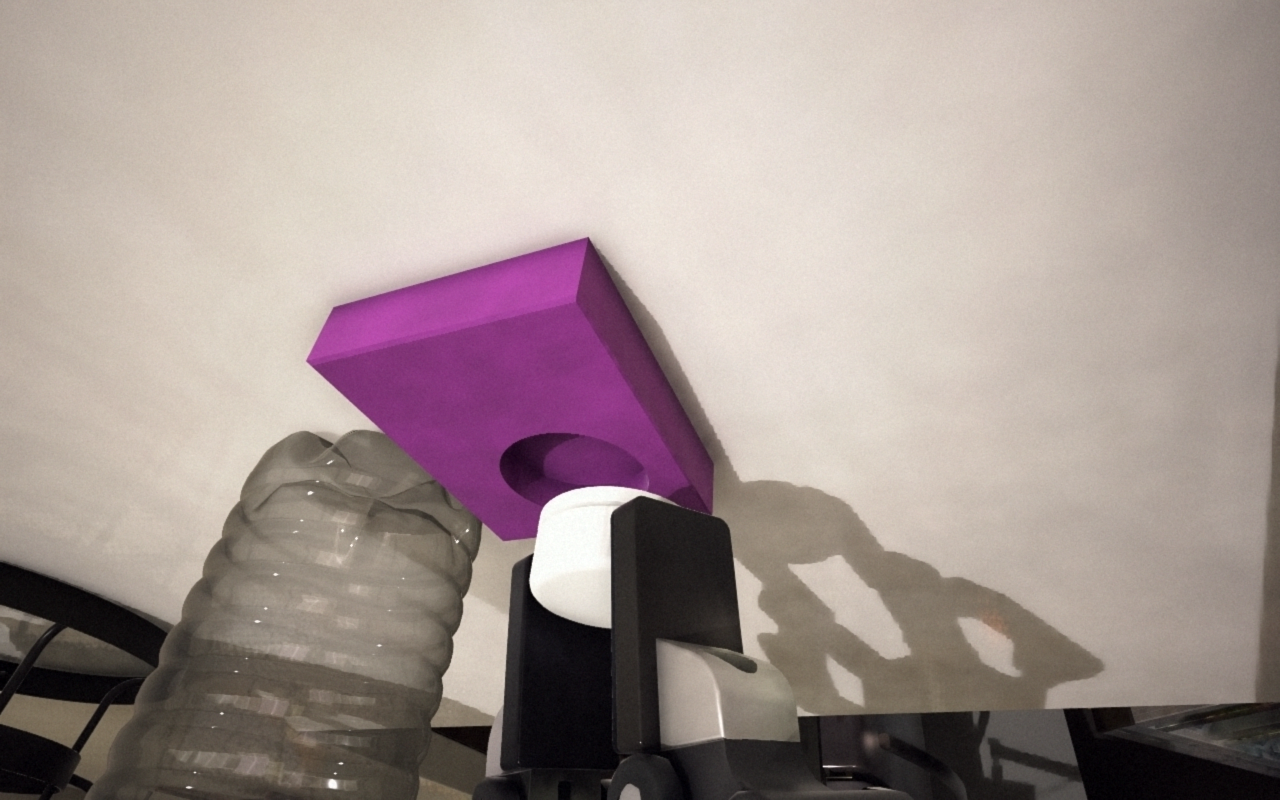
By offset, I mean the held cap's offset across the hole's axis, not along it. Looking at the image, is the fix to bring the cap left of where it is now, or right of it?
The fix is to bring it left.
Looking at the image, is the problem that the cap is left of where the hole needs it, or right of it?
It's right of it.
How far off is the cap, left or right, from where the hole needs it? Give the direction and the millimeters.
11.1 mm right
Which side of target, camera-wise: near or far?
Near.
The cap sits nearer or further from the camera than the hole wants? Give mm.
Nearer, 25.2 mm.
